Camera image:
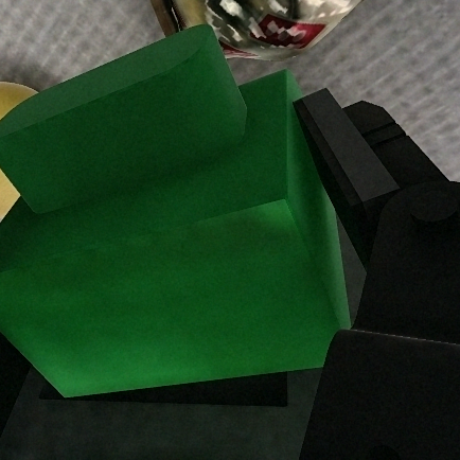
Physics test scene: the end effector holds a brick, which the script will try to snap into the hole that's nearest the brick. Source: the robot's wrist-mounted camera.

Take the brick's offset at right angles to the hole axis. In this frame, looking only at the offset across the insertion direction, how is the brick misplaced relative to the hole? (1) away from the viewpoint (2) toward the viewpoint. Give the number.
2
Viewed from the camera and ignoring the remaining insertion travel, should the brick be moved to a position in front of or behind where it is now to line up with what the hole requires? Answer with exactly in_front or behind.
behind
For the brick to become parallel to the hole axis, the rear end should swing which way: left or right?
Right
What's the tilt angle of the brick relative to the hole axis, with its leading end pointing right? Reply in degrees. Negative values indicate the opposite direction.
11
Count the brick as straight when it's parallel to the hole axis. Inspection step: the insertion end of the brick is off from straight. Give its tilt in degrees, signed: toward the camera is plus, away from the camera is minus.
10°
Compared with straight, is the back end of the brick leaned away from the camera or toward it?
Away from the camera
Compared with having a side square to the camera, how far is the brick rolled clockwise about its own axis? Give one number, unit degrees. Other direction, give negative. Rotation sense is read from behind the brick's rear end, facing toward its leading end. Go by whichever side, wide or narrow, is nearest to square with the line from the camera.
28
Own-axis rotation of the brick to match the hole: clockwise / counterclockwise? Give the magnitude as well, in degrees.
0 degrees
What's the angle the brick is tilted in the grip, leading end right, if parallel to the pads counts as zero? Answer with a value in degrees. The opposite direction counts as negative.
0
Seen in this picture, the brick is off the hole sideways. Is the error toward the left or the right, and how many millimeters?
Toward the right, 11.9 mm
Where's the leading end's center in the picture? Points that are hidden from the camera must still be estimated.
(210, 271)
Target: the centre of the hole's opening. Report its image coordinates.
(173, 299)
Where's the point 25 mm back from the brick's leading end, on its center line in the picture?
(165, 194)
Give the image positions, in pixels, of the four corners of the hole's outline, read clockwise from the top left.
(101, 231), (282, 220), (287, 406), (37, 399)
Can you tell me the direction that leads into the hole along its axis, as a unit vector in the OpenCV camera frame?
[0.21, 0.76, 0.62]
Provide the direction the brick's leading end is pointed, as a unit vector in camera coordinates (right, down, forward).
[0.42, 0.77, 0.48]
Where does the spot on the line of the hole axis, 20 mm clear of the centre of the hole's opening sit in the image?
(157, 255)
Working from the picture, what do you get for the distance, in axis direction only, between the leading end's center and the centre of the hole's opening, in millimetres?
24.7
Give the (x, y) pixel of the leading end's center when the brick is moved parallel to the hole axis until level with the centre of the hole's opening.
(226, 328)
